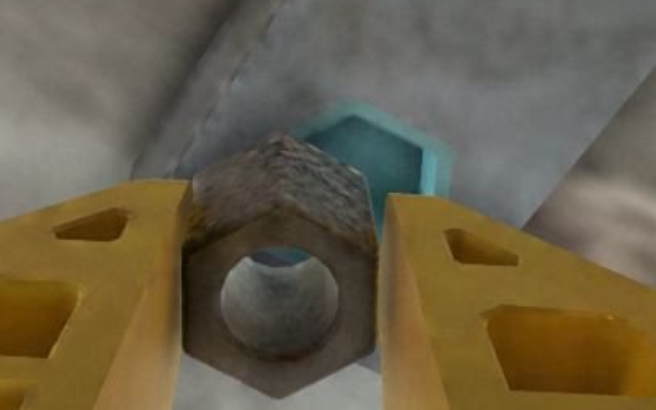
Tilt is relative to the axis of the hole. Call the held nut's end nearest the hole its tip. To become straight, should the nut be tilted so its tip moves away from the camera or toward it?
It should be tilted so its tip moves toward the camera.
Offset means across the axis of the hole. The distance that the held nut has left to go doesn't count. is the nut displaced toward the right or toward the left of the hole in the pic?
toward the left
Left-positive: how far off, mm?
7 mm
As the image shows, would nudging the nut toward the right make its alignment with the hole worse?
No
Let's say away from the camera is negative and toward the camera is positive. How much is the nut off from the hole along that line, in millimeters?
+3 mm
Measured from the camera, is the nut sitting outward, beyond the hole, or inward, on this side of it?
Inward
